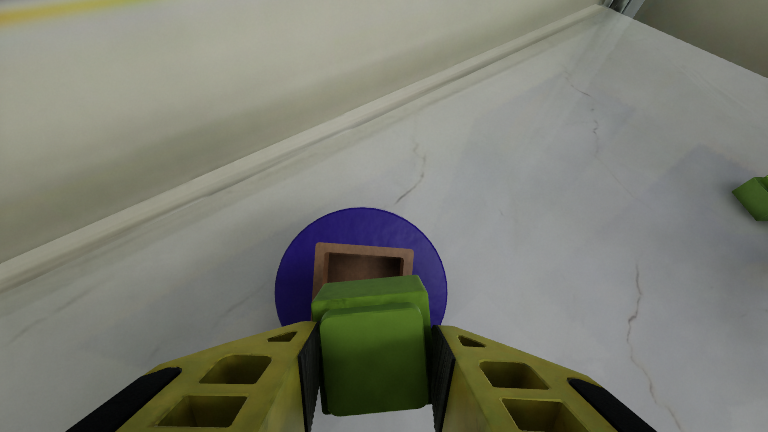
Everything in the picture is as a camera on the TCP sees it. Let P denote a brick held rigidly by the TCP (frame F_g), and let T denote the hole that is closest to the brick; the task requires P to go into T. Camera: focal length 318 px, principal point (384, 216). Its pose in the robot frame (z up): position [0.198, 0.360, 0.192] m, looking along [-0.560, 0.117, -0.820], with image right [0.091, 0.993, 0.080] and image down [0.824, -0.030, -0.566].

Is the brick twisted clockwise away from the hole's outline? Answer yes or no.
No
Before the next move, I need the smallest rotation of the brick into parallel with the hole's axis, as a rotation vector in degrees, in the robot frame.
[0, 0, 0]
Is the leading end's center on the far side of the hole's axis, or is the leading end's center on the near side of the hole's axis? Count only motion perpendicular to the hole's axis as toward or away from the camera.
far side
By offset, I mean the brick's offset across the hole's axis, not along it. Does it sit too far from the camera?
Yes.
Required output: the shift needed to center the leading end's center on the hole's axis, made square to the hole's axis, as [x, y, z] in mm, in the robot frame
[-2.0, -5.8, 0.8]
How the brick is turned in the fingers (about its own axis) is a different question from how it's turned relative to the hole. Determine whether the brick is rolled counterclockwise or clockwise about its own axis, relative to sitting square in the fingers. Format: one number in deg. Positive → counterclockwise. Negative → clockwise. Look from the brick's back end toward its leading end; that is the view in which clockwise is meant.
8
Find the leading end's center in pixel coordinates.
(375, 325)
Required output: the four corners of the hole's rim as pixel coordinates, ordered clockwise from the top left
(324, 251), (404, 257), (397, 335), (319, 330)
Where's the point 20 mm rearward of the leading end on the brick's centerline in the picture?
(374, 355)
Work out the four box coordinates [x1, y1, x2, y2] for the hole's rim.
[319, 251, 404, 335]
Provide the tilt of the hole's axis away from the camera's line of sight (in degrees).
17 degrees
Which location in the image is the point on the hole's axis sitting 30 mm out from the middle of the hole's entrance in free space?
(357, 321)
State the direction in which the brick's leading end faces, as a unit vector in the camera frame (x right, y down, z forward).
[-0.02, -0.05, 1.00]
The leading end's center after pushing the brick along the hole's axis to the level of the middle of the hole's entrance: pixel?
(375, 298)
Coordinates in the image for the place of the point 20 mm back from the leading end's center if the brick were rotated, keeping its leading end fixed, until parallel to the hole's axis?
(375, 355)
